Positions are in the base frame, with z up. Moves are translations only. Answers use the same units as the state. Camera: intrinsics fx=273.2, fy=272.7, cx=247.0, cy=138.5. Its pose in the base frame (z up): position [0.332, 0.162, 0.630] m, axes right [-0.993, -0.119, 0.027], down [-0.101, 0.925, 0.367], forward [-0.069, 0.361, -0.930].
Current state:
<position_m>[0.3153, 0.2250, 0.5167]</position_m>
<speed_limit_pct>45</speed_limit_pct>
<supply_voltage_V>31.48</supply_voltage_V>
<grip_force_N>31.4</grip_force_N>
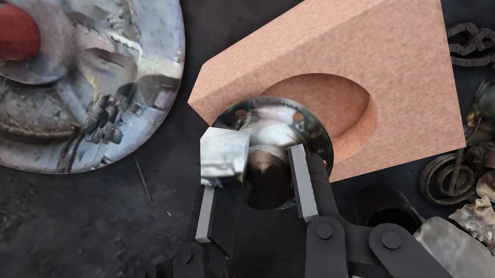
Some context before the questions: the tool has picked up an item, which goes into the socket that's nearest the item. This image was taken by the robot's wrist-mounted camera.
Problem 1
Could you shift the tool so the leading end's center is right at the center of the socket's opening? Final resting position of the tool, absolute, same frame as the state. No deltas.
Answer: [0.2914, 0.2103, 0.5048]
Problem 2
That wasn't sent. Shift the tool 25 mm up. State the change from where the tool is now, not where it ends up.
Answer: [0.0000, 0.0000, 0.0250]
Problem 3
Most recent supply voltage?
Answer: 31.48 V
